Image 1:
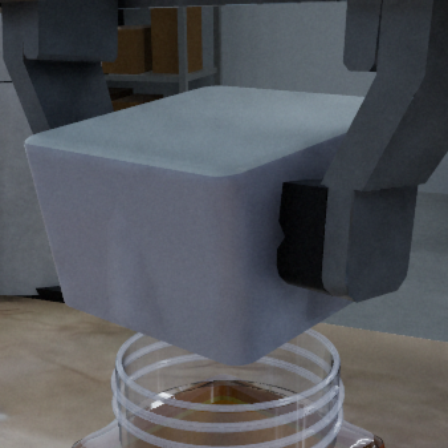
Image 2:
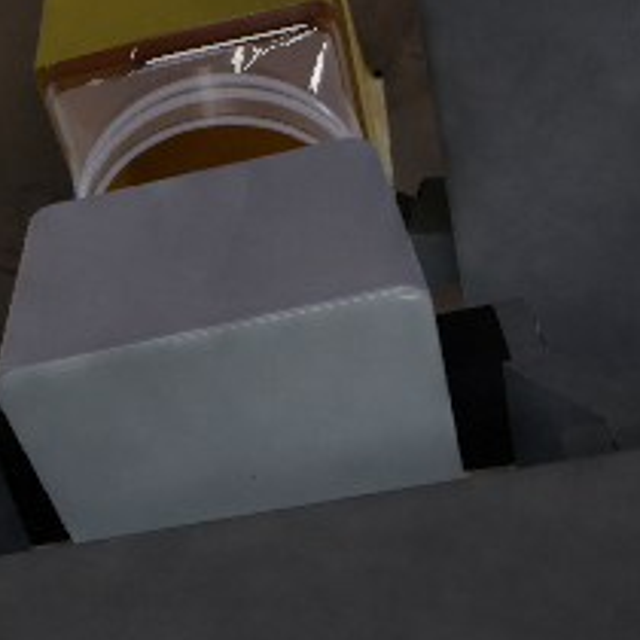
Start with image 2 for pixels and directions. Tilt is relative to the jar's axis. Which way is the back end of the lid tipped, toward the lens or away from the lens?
Away from the lens
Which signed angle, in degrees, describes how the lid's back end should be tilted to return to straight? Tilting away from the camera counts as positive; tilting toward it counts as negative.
-5°
